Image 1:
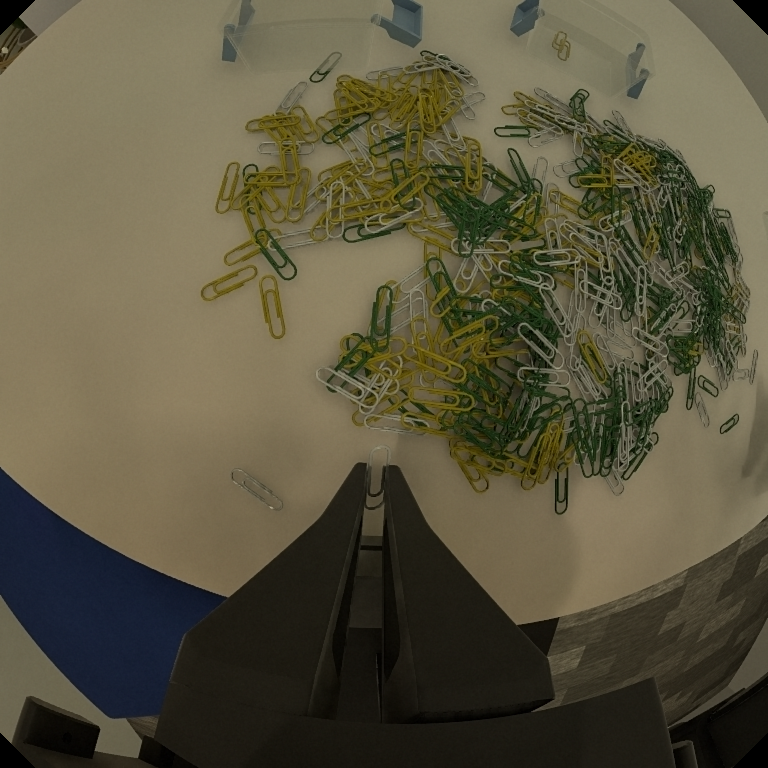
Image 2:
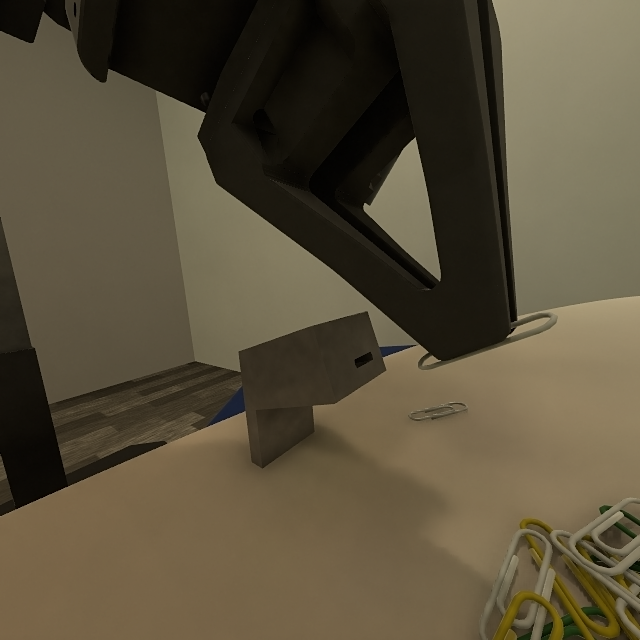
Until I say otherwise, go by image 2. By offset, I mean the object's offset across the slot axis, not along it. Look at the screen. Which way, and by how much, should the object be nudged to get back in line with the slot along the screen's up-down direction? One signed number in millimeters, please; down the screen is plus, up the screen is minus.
-3.8 mm
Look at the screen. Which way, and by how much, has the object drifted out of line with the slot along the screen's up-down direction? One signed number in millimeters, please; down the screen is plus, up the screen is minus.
+3.8 mm
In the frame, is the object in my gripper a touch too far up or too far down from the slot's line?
down
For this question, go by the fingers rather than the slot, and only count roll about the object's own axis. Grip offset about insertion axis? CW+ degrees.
-21°
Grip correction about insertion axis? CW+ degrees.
+21°
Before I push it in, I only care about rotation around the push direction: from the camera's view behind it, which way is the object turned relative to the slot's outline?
Counterclockwise
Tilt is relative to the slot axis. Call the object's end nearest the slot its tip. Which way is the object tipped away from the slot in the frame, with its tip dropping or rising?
dropping
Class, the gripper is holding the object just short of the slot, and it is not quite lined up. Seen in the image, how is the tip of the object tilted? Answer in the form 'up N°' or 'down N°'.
down 10°
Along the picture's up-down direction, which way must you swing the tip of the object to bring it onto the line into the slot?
Upward
